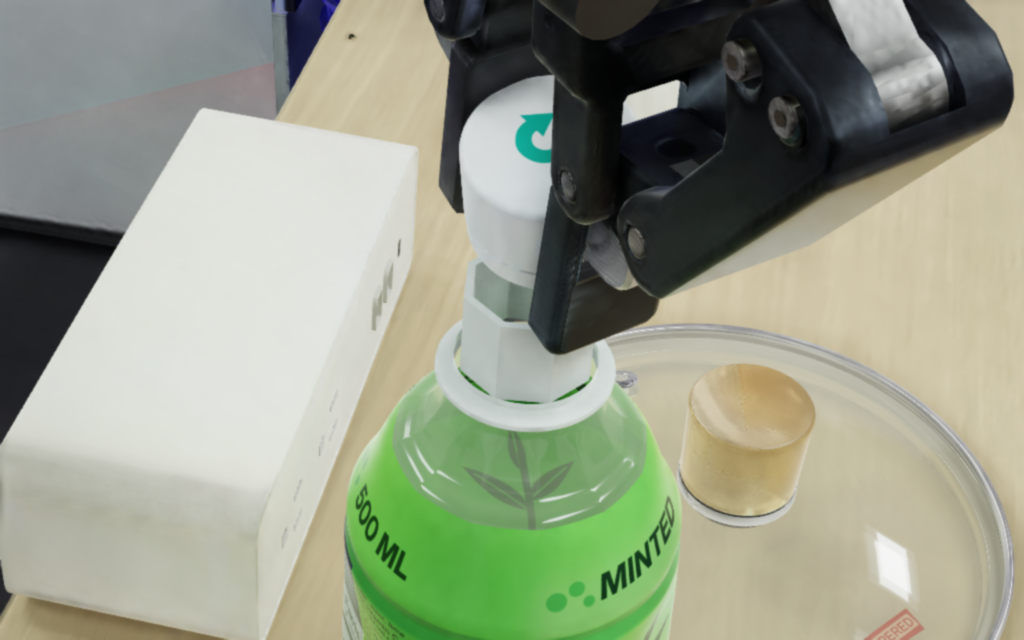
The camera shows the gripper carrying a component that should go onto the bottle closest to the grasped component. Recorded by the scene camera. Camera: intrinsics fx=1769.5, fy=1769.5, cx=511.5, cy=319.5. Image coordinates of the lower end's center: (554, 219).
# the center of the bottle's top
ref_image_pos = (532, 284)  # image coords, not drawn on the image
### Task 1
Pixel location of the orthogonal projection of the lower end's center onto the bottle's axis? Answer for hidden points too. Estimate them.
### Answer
(537, 226)

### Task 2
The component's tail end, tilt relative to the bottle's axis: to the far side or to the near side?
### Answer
near side

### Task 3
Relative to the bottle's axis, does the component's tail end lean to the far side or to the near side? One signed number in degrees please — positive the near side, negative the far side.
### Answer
16

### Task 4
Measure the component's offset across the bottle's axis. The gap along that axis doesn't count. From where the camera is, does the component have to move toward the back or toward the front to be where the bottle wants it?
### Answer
front

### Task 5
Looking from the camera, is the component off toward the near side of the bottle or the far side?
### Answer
Far side

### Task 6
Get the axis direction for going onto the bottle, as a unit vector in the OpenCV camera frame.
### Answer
[-0.06, 0.75, 0.66]

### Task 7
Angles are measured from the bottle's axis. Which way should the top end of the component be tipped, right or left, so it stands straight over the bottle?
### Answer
It should be tipped right.

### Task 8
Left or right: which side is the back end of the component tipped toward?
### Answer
Left

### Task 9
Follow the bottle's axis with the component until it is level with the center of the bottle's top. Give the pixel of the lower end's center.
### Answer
(549, 277)

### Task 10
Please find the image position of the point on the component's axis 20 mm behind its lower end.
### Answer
(549, 144)

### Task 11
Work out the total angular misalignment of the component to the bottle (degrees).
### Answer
17°
